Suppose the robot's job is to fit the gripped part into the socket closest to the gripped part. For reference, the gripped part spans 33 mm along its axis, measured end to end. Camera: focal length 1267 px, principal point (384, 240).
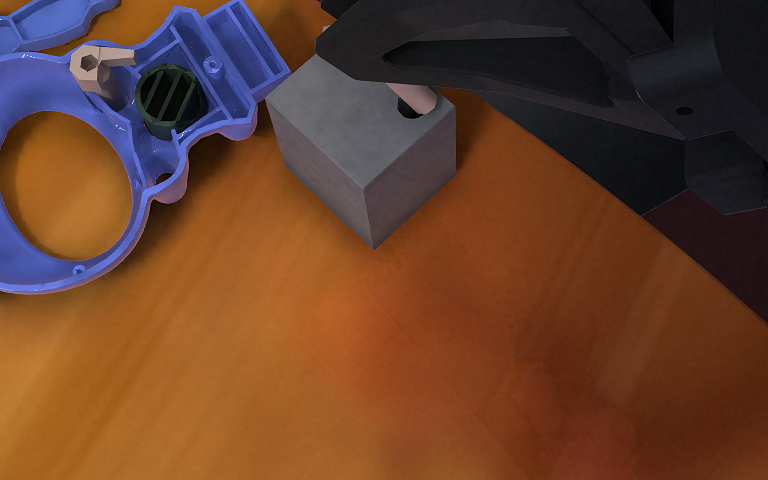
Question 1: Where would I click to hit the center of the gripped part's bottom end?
(425, 101)
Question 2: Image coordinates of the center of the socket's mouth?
(412, 104)
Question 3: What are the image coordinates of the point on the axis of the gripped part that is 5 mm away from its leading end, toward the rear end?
(415, 92)
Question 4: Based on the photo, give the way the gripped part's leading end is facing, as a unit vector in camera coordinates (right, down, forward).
[0.48, 0.35, 0.80]
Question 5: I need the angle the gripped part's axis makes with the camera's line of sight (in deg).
39
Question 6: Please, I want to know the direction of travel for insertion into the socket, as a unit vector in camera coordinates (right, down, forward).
[0.06, 0.37, 0.93]
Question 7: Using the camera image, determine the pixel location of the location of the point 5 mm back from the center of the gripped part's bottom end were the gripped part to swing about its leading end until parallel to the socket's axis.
(424, 91)
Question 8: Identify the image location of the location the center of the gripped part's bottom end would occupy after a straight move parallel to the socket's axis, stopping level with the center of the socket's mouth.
(425, 108)
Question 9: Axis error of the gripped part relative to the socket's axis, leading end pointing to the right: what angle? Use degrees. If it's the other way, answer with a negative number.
26
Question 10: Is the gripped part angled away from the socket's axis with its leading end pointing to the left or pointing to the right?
Right
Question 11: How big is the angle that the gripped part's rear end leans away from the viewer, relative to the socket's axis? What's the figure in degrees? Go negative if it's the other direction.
3
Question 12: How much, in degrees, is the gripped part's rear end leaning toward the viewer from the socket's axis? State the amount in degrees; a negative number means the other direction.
-3
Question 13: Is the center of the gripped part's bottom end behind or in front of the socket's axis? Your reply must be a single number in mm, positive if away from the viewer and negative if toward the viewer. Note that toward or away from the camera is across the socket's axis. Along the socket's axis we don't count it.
-1.2
